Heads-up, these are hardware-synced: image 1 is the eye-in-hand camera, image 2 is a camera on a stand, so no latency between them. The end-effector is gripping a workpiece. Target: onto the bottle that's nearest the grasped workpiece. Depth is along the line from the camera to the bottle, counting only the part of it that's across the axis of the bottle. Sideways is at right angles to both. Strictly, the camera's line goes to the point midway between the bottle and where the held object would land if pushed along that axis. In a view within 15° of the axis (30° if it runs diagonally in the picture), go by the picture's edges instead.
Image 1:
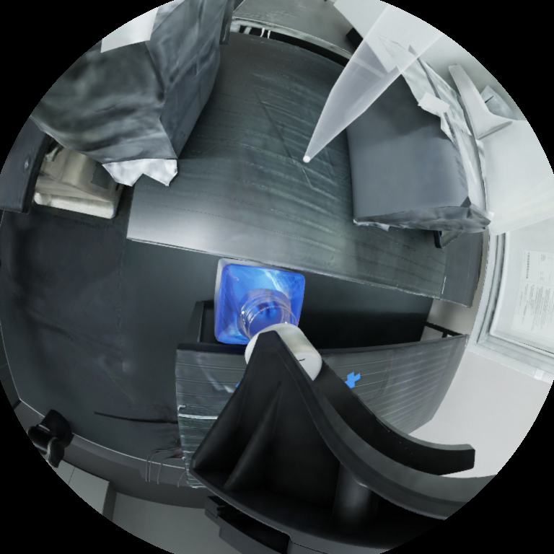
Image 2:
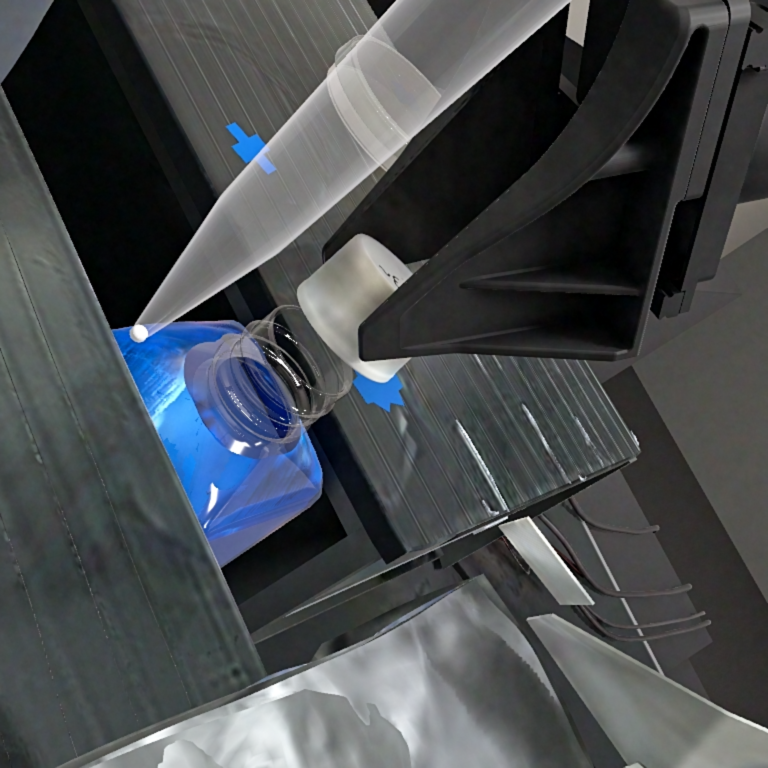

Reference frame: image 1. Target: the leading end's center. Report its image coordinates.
[275, 349]

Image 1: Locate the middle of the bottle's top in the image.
[273, 329]

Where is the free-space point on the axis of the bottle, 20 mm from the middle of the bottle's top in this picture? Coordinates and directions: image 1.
[283, 342]

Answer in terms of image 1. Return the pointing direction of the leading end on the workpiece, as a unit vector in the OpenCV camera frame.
[-0.38, -0.35, 0.85]

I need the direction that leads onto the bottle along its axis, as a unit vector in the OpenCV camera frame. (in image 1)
[-0.30, -0.13, 0.95]

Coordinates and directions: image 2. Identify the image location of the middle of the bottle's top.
[313, 349]

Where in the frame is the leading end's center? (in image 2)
[343, 333]

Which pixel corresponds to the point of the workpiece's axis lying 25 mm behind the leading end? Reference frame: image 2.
[401, 280]

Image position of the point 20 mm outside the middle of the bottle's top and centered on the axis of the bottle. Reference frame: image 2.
[357, 313]

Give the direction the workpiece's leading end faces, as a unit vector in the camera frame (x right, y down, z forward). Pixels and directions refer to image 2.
[-0.71, 0.64, 0.30]

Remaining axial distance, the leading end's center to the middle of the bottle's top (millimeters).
5.1 mm

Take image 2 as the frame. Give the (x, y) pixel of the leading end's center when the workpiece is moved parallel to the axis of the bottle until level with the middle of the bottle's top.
[333, 342]

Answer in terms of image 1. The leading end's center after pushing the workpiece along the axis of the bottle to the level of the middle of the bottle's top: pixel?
[273, 345]

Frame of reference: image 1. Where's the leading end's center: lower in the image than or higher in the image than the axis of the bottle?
lower

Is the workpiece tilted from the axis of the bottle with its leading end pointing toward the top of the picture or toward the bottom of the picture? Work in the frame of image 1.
up

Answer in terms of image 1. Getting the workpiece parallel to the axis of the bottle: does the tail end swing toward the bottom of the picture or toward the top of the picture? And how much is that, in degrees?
up, 13°

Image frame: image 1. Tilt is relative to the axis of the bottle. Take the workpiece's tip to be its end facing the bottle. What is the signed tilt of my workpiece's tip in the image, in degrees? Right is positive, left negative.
-6°

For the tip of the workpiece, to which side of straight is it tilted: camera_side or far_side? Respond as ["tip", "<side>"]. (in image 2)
["tip", "camera_side"]

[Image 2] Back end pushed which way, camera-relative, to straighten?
Toward the camera.
